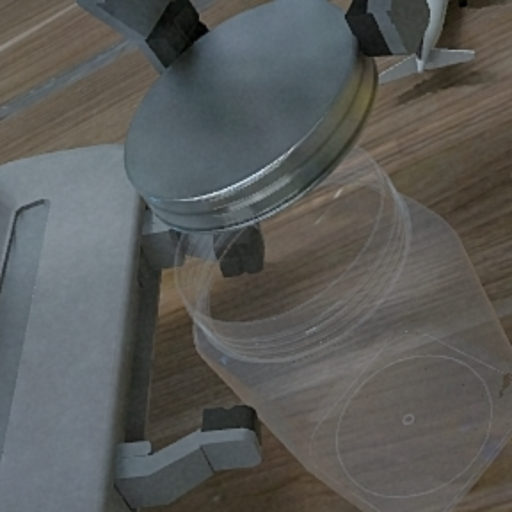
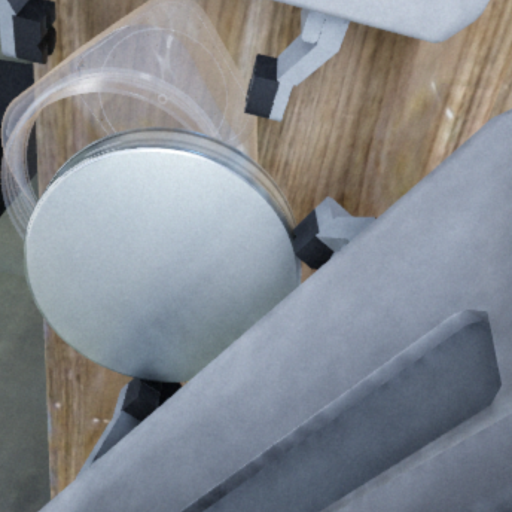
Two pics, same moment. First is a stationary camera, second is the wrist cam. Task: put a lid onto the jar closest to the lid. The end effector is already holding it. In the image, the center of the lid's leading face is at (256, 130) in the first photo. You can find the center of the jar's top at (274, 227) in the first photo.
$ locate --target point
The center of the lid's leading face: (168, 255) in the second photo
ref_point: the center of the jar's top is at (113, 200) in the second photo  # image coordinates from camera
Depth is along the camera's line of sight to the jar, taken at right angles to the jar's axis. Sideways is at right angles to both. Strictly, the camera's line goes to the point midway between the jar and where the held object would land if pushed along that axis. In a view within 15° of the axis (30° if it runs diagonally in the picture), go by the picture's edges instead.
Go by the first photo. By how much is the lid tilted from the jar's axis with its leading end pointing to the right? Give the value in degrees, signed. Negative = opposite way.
1

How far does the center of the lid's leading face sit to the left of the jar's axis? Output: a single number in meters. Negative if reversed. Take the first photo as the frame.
-0.0125

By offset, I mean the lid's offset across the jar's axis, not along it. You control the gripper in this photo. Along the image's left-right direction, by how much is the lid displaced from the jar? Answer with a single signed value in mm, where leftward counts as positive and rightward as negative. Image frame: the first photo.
-12.5 mm

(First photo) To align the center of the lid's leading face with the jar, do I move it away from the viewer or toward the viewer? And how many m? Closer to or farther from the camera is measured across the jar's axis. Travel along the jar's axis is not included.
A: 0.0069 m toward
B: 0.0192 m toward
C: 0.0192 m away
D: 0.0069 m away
B

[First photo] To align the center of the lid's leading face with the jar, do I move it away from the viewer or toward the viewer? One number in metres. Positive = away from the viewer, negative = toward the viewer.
-0.0192
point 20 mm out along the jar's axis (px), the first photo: (244, 185)
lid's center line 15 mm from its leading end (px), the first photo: (232, 94)
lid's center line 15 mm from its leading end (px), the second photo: (162, 280)
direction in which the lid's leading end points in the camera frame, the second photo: [0.02, -0.52, 0.85]
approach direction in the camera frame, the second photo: [0.02, -0.54, 0.84]
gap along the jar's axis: 0.0204 m
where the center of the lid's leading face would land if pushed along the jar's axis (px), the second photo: (175, 225)
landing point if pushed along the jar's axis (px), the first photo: (285, 174)
